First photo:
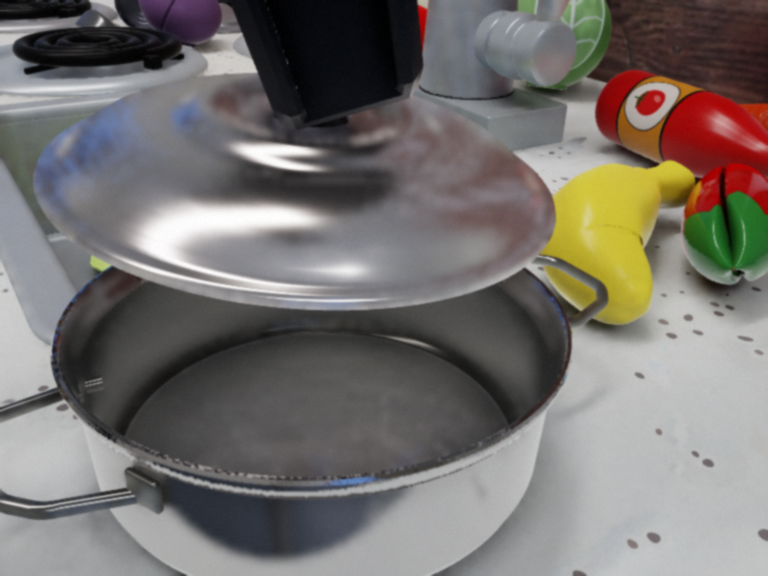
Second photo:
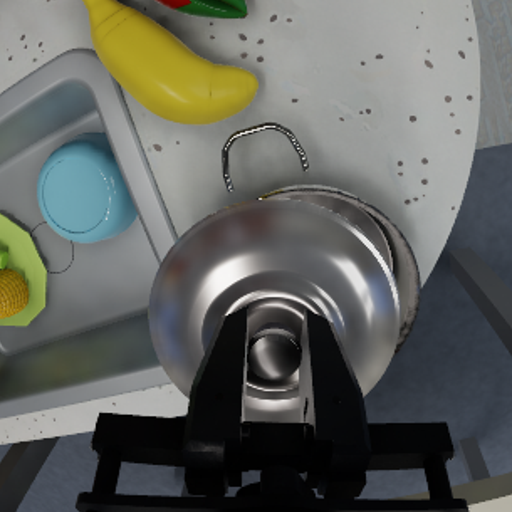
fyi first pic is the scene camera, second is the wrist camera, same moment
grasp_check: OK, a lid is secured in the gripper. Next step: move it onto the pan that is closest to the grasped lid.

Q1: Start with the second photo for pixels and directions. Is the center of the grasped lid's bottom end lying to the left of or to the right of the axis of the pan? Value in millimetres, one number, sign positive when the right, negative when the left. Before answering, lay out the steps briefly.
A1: Leading end at [274, 326], pan at [308, 301]
Gap along the axis ≈ 23.0 mm
Pushed straight on, it lands at [278, 300]
Its miss has a component of 29.4 px to the left
Scale that way ≈ 2.33 px/mm
Offset = 29.4 / 2.33 = 12.6 mm
=> -12.6

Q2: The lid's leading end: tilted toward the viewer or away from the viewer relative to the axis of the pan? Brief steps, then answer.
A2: If it were straight, the lid would be seen about 30° from end-on
It's seen about 25° from end-on
Its back end leans 30 - 25 = 5° toward the viewer, so its leading end points away from the viewer
=> away

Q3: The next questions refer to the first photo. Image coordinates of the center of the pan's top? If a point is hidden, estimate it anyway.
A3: [319, 308]

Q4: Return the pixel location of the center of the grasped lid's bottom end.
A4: [306, 175]

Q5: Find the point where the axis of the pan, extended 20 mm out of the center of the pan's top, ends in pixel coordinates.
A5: [317, 214]

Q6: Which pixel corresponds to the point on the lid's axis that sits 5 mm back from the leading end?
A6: [307, 152]

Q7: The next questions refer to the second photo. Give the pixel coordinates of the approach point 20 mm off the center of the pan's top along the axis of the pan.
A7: [307, 324]

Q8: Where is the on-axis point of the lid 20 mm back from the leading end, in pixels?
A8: [274, 351]

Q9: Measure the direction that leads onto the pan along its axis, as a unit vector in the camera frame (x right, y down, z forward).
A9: [0.05, -0.49, 0.87]

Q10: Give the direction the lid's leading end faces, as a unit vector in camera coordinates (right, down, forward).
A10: [-0.02, -0.43, 0.90]

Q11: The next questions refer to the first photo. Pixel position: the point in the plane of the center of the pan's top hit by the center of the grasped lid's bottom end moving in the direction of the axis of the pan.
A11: [308, 279]

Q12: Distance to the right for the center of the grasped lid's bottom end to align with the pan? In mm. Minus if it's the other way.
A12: 2.0

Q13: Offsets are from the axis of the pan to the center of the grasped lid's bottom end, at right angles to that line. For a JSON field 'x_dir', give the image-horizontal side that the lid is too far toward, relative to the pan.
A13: left
